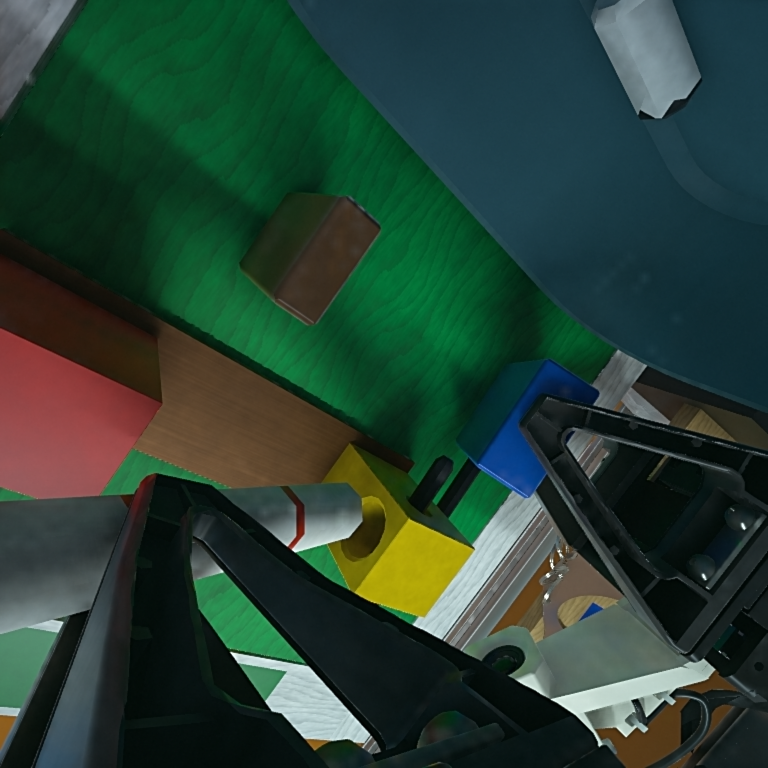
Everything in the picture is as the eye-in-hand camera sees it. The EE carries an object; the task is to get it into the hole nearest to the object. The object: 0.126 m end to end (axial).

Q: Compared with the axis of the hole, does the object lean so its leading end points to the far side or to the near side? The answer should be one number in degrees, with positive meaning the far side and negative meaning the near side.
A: 29

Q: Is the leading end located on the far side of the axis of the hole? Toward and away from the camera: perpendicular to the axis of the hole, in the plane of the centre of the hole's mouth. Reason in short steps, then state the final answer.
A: Leading end at (341, 509), hole at (362, 527)
Gap along the axis ≈ 11.0 mm
Pushed straight in, it lands at (364, 519)
Its miss has a component of 1.6 px to the far side
Scale that way ≈ 1.76 px/mm
Offset = 1.6 / 1.76 = 0.9 mm
=> Yes

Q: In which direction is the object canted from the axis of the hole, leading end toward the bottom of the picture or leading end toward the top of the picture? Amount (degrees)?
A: 15° up

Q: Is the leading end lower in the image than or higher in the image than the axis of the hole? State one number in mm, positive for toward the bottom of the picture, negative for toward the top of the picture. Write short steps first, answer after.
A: Leading end at (341, 509), hole at (362, 527)
Gap along the axis ≈ 11.0 mm
Pushed straight in, it lands at (364, 519)
Its miss has a component of 8.7 px toward the top of the picture
Scale that way ≈ 2.93 px/mm
Offset = 8.7 / 2.93 = 3.0 mm
=> -3.0

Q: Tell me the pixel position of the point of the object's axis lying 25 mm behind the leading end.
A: (300, 515)

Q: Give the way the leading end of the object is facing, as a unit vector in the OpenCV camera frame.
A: [0.40, 0.16, 0.90]

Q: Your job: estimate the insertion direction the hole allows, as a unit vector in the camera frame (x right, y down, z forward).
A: [0.70, 0.46, 0.55]

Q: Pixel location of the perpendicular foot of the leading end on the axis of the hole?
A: (339, 518)

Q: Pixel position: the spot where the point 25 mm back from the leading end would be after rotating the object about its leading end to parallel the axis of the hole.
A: (281, 484)
